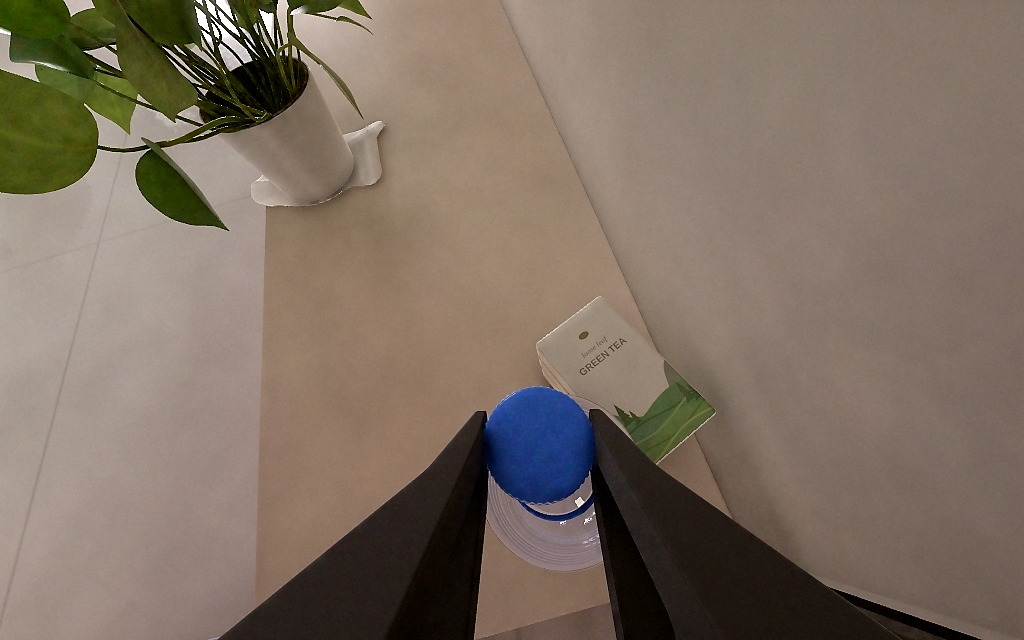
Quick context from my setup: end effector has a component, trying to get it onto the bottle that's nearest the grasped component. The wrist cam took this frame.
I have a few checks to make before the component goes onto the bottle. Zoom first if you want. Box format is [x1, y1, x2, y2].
[450, 320, 670, 540]
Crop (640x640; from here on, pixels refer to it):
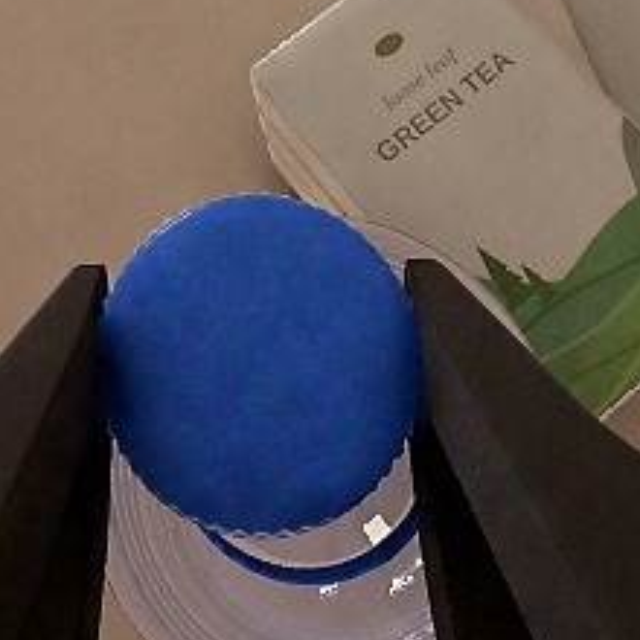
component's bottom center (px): (256, 368)
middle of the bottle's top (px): (299, 424)
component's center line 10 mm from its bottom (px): (258, 356)
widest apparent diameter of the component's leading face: 324 px
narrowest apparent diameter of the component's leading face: 307 px
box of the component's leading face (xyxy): [104, 216, 412, 537]
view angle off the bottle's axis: 5°
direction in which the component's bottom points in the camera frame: [0.05, 0.40, 0.92]
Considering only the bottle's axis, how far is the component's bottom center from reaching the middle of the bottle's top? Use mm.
Hard to tell when looking along the axis: about 1 to 15 mm. A look from the side would help.
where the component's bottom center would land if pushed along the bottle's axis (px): (262, 376)
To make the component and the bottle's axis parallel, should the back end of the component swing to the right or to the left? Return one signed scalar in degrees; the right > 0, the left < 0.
-5
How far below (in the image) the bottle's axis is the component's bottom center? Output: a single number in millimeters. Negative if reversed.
-4.6
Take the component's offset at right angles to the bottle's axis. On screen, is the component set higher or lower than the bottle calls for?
higher
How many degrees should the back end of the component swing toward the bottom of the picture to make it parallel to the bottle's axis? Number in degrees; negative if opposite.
-1
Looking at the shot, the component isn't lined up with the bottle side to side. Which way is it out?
Left
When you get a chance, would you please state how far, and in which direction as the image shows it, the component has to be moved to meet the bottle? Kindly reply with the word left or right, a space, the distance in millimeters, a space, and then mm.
right 3.6 mm
